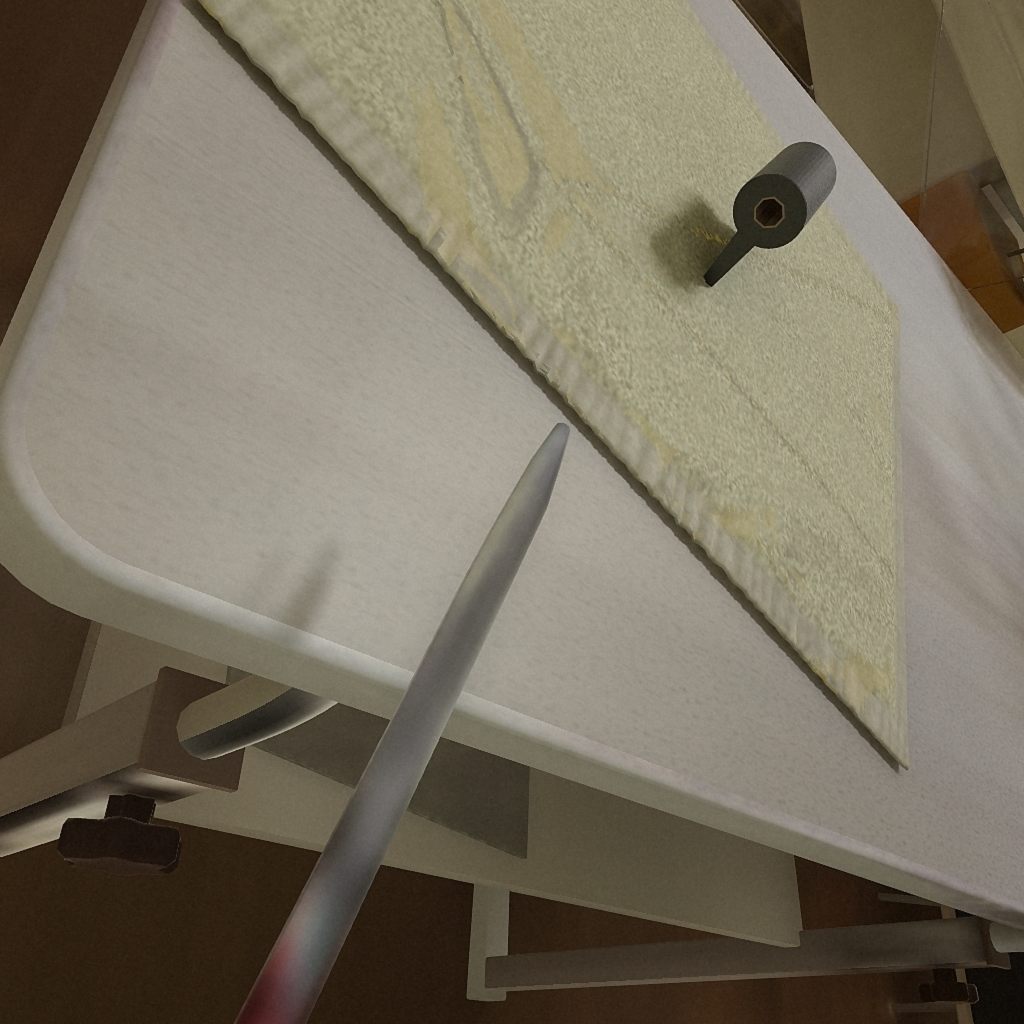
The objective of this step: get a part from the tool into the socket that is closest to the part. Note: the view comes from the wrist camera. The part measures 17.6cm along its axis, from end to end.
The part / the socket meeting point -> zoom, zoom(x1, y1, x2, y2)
zoom(350, 80, 810, 540)
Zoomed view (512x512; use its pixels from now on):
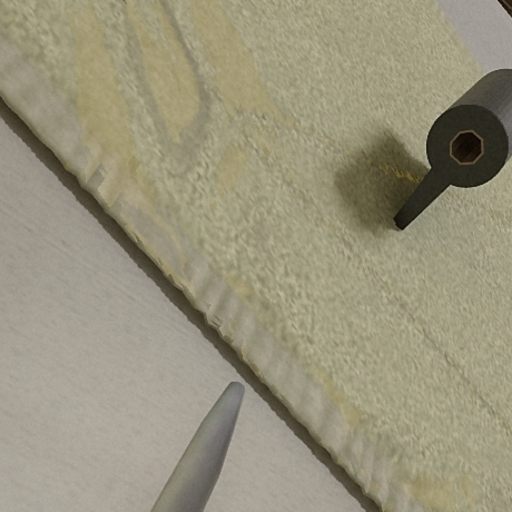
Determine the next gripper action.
Swing the part's rear end 5° left and 12° up in the image, pivoting on its leading end. Move the part 1 mm left and 3 mm down in the image. Then slide it straight in.
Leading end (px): (237, 387)
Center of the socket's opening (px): (466, 147)
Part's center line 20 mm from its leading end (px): (190, 479)
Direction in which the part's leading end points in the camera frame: [0.35, -0.67, 0.66]
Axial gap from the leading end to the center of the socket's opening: 155 mm
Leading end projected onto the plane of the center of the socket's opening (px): (473, 134)
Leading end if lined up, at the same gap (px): (228, 405)
